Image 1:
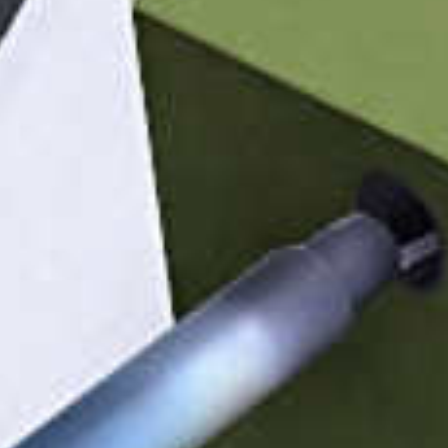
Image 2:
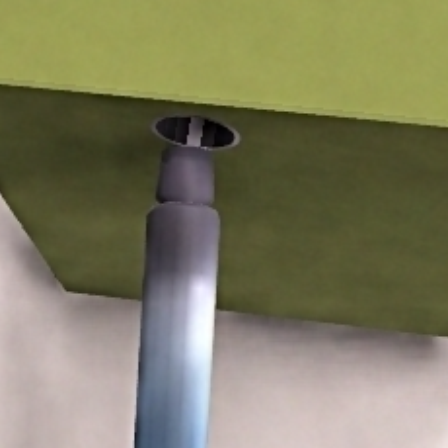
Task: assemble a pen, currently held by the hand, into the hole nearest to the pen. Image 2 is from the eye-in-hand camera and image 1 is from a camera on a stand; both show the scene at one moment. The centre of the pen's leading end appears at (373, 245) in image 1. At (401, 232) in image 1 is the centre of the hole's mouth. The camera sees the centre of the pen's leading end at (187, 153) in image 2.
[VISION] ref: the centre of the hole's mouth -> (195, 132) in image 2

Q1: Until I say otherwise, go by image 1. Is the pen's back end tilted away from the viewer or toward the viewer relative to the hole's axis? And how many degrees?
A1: toward, 2°
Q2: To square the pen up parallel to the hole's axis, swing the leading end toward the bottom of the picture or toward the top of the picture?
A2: down
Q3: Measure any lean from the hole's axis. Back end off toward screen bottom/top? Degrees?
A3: Toward screen bottom, 7°
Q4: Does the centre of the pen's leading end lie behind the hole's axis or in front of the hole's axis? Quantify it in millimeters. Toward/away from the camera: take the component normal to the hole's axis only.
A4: behind, 0.6 mm
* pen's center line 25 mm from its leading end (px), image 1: (137, 423)
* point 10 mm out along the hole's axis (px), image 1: (297, 289)
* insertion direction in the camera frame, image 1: [0.74, -0.41, 0.53]
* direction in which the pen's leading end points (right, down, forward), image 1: [0.66, -0.51, 0.55]
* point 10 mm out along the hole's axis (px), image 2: (180, 222)
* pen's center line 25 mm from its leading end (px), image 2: (173, 383)
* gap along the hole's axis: 2.3 mm
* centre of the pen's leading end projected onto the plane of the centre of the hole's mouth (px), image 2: (190, 132)
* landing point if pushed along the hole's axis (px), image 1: (396, 232)
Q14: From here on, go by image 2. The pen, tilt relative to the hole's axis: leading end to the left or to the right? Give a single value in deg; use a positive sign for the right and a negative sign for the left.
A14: -6
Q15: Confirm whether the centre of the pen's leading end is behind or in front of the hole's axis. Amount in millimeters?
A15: behind, 0.3 mm
